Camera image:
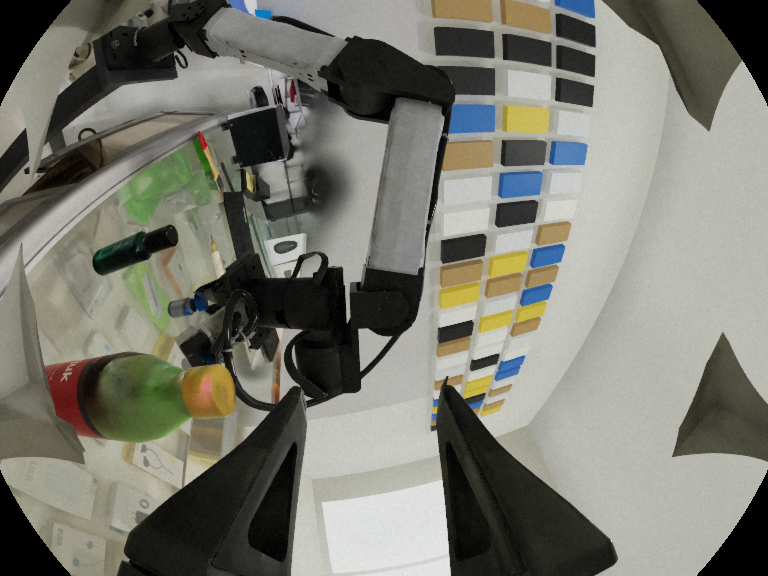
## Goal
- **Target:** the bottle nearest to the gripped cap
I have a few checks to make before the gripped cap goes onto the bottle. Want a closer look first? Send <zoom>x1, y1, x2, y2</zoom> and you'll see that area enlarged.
<zoom>170, 250, 270, 350</zoom>
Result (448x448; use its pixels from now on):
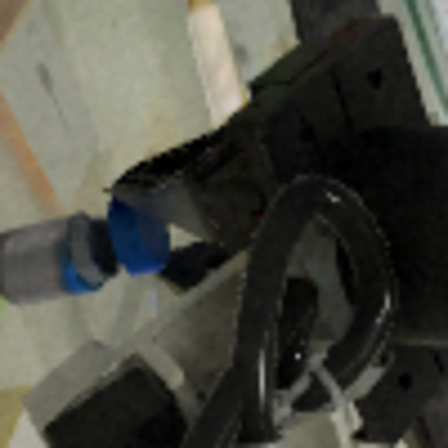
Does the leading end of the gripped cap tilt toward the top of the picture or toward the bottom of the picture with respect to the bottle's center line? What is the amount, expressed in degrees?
Down, 2°
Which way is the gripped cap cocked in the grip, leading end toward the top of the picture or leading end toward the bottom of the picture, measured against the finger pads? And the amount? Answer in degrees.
Hard to tell from this view: probably between 6° up and 29° down. A closer look or another angle would help.
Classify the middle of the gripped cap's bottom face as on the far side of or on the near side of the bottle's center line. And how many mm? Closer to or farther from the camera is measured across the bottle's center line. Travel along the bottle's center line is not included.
Hard to tell from this view: probably between 9 mm to the near side and 3 mm to the far side. A closer look or another angle would help.
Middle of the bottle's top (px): (104, 248)
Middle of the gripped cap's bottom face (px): (127, 234)
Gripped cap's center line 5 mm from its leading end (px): (140, 231)
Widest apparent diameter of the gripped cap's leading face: 85 px
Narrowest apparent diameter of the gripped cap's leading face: 33 px
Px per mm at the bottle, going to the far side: 1.6
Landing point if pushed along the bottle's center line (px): (105, 240)
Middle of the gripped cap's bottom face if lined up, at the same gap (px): (126, 243)
